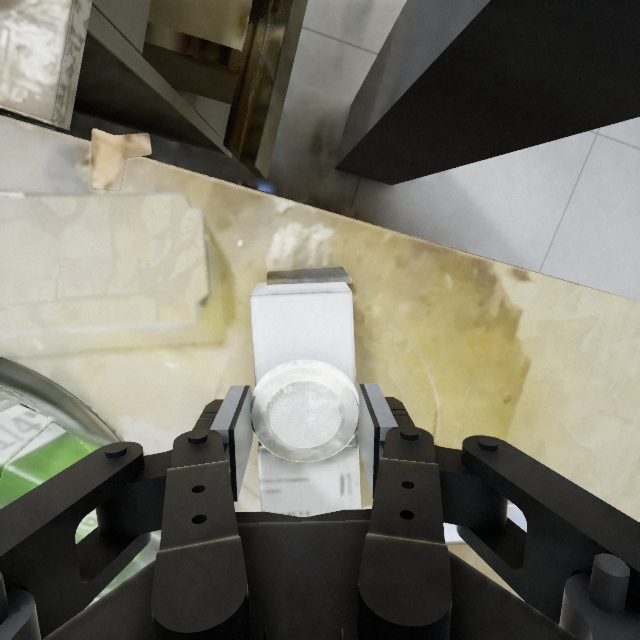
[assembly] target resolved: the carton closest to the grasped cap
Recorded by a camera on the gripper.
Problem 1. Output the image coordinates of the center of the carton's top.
(306, 375)

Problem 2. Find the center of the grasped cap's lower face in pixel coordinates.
(305, 408)

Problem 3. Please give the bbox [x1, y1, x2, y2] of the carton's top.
[247, 290, 358, 452]

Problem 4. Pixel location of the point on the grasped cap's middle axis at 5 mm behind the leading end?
(305, 416)

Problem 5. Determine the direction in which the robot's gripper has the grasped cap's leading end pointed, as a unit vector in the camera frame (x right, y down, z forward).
[-0.03, -0.31, 0.95]

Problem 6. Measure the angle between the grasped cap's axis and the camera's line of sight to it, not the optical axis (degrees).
30

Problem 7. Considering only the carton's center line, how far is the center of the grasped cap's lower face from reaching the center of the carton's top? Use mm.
8 mm

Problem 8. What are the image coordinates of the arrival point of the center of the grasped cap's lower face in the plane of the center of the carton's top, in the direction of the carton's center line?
(304, 400)

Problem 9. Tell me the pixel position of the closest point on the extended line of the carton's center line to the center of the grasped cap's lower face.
(306, 382)

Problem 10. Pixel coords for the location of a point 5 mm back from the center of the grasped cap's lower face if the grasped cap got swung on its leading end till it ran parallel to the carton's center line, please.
(305, 415)

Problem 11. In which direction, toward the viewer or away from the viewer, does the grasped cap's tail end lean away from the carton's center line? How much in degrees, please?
5° away

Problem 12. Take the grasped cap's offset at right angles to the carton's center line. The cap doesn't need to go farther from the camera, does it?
No, it doesn't.

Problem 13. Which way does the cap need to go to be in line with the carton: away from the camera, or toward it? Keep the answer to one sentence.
It needs to go toward the camera.

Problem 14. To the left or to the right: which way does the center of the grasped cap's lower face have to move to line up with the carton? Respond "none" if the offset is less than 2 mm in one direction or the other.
none

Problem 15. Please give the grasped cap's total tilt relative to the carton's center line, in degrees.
5
